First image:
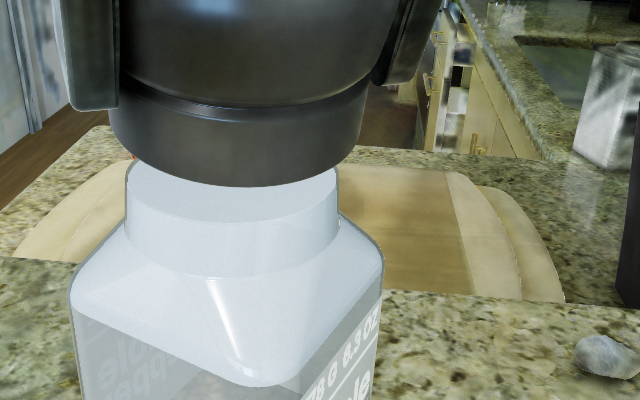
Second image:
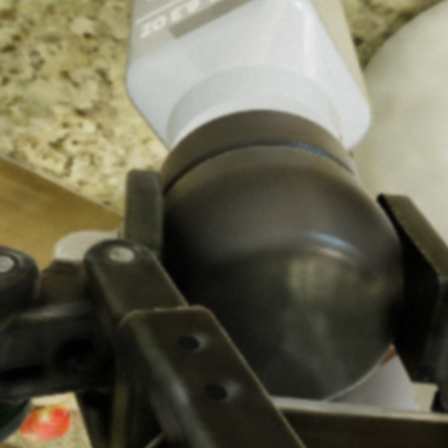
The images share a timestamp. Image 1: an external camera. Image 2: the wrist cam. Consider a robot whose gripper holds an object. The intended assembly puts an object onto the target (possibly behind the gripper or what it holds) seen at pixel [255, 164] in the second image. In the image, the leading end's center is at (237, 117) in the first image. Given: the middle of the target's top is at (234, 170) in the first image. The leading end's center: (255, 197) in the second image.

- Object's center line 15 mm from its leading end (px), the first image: (240, 43)
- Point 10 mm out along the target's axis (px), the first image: (233, 123)
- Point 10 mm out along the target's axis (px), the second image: (258, 194)
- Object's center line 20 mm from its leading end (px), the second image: (265, 253)
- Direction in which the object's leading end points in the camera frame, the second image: [0.04, -0.49, 0.87]
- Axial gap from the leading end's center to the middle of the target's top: 11.1 mm
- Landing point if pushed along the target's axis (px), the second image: (251, 164)
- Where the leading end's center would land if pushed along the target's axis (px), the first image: (238, 169)
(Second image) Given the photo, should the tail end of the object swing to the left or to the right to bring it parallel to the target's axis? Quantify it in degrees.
3° left
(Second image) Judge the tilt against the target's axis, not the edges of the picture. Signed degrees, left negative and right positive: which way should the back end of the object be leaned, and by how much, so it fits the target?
-3°
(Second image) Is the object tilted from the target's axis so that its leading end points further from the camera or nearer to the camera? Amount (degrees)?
9° further
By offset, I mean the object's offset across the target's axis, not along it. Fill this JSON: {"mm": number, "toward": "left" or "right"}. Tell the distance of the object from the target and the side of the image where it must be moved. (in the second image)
{"mm": 0.8, "toward": "right"}
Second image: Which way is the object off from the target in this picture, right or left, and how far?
Left, 0.8 mm
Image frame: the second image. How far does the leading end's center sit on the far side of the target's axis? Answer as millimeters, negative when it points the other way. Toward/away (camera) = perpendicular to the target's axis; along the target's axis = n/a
-0.2
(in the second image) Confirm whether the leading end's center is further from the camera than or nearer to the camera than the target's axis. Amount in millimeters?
0.2 mm nearer
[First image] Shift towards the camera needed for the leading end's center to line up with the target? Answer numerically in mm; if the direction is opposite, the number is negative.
0.3
